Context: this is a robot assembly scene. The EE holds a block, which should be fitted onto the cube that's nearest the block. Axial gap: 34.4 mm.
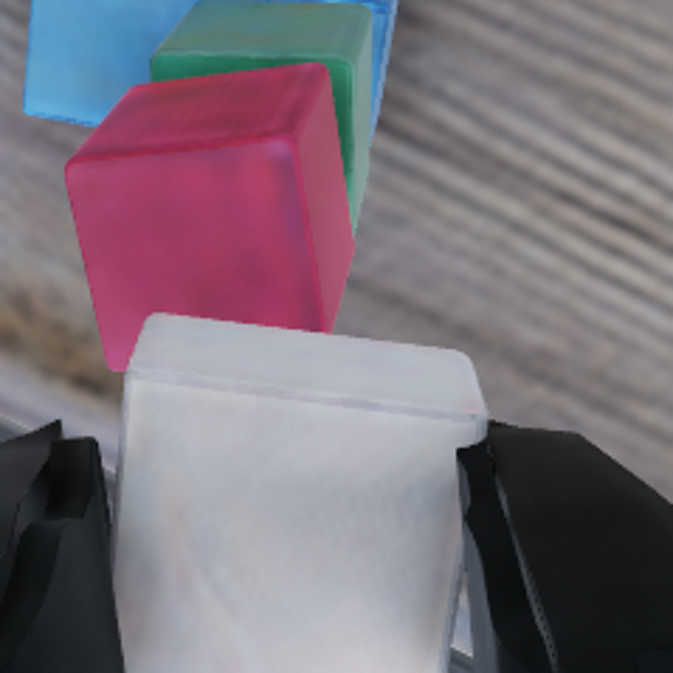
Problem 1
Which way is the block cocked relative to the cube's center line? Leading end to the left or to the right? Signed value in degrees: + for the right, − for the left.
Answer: -4

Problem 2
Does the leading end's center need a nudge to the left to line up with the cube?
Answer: yes

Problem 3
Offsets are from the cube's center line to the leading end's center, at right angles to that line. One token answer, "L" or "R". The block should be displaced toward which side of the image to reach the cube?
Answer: L

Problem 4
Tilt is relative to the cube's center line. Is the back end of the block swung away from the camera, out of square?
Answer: No

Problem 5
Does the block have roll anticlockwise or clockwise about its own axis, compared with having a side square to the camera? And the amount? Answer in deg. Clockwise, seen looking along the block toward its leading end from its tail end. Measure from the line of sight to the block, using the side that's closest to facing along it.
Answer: 4 degrees clockwise

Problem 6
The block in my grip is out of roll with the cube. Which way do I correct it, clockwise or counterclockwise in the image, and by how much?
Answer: Counterclockwise, by 15°.

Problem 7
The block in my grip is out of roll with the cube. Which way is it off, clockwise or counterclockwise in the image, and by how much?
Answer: Clockwise, by 15°.

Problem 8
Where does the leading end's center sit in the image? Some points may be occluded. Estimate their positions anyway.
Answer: [289, 470]

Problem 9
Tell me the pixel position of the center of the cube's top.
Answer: [194, 262]

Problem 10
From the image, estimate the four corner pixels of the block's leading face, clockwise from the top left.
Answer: [146, 307], [471, 348], [427, 626], [121, 582]

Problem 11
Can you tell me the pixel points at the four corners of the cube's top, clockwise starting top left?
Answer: [55, 158], [294, 135], [331, 366], [105, 376]

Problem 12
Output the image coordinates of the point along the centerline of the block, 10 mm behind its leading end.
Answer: [287, 521]

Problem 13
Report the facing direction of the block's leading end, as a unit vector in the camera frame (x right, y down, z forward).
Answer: [0.10, -0.22, 0.97]

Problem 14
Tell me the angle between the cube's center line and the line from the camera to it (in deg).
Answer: 29

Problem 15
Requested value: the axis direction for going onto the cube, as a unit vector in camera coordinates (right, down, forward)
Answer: [0.23, -0.37, 0.90]

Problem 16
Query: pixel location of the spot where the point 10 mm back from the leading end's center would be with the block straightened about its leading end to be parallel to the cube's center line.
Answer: [272, 535]
